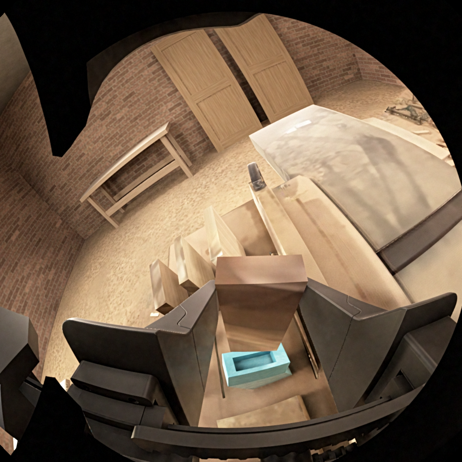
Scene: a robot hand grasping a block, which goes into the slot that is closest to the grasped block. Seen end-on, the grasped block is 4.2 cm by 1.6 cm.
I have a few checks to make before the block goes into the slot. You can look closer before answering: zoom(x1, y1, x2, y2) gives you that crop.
zoom(100, 180, 360, 440)
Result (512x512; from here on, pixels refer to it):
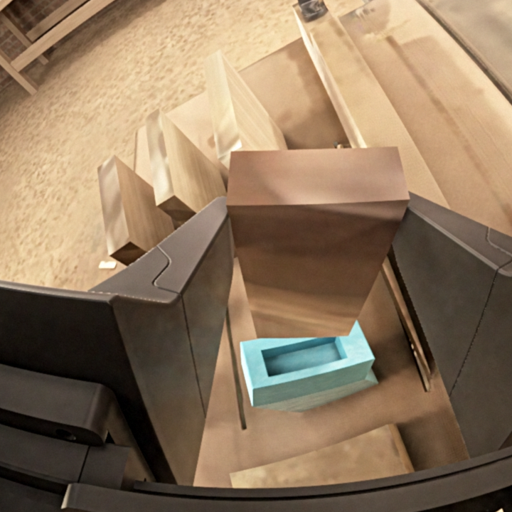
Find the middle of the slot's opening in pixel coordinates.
(304, 354)
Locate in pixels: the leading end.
(302, 322)
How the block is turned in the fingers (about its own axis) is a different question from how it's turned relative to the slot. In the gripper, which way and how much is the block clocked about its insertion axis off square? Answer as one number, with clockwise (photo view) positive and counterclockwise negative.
2.1°
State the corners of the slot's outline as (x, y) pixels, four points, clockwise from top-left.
(260, 350), (337, 332), (347, 357), (268, 377)
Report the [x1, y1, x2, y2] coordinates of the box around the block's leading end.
[257, 304, 348, 338]
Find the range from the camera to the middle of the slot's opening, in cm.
23.7 cm
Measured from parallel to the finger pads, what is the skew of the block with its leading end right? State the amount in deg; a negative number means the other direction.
1.9
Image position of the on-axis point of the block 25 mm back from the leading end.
(304, 305)
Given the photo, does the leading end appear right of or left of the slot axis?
left
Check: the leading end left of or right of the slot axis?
left
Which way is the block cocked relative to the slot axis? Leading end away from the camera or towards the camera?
away
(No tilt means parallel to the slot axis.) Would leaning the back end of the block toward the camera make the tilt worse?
Yes
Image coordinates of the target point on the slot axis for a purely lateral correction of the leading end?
(310, 323)
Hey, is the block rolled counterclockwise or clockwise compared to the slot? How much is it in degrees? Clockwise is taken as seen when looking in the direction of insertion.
14.6 degrees clockwise
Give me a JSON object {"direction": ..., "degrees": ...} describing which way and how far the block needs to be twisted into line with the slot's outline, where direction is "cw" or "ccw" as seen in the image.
{"direction": "ccw", "degrees": 14.6}
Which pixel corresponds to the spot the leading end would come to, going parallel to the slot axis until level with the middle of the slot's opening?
(297, 353)
